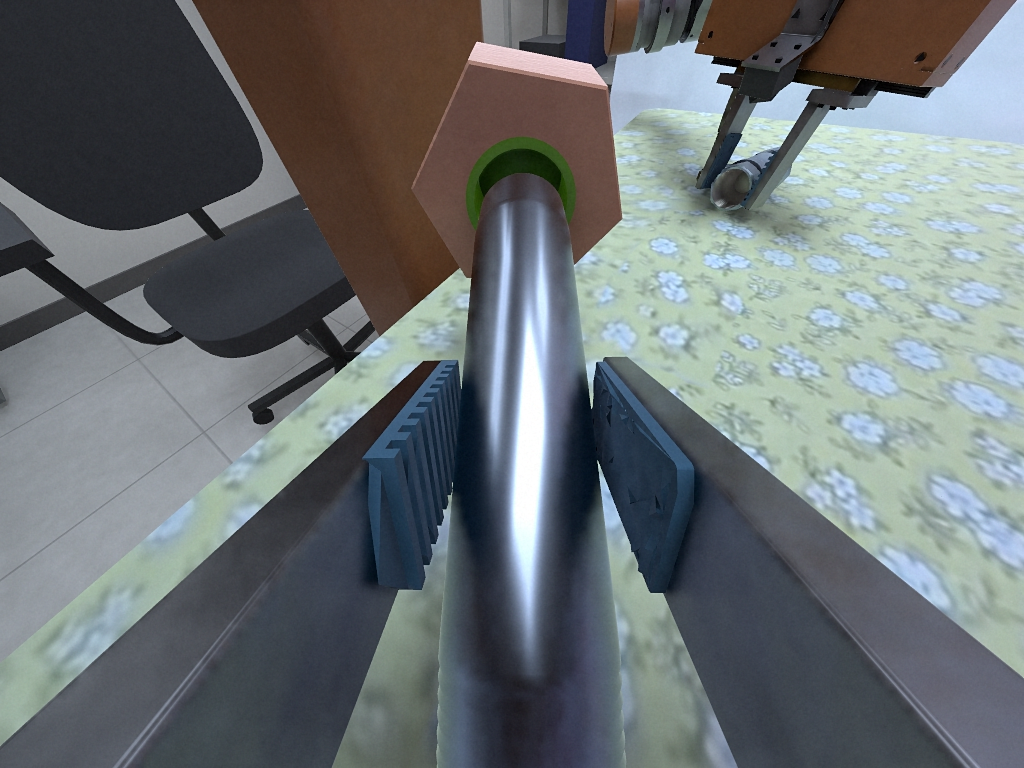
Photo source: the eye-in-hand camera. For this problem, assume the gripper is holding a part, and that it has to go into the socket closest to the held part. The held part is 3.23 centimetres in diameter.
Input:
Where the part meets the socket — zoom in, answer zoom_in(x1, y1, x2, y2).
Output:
zoom_in(260, 0, 890, 630)
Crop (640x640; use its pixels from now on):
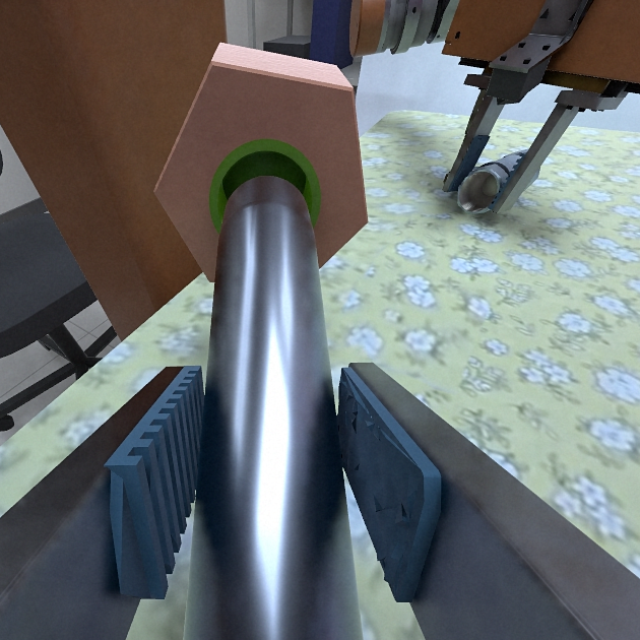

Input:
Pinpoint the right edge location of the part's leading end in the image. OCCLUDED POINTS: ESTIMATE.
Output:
[307, 215]

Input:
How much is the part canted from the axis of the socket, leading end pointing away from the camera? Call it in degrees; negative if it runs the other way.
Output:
-9.1

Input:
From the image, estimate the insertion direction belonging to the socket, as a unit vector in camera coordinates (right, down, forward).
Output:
[0.00, -0.81, 0.58]

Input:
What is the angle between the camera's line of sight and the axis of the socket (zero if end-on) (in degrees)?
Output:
23.7

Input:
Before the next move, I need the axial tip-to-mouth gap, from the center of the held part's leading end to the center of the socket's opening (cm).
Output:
1.1

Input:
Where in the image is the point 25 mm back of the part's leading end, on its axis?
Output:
[266, 267]

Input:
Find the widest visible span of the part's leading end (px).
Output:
82

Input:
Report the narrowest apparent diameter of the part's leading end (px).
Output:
78

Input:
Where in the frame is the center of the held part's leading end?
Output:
[266, 217]

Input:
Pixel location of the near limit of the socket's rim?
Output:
[263, 150]

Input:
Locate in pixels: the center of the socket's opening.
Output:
[264, 208]

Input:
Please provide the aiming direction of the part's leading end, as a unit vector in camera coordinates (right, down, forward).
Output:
[0.00, -0.90, 0.44]

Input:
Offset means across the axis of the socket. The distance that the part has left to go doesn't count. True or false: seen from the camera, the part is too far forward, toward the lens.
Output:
True

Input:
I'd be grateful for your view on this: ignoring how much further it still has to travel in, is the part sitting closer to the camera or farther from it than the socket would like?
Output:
closer

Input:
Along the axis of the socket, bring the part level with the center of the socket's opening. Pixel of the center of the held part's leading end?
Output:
[265, 202]

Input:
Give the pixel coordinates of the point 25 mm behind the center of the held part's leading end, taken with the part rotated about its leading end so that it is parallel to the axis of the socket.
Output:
[267, 256]

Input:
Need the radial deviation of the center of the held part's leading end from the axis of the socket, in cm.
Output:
0.2
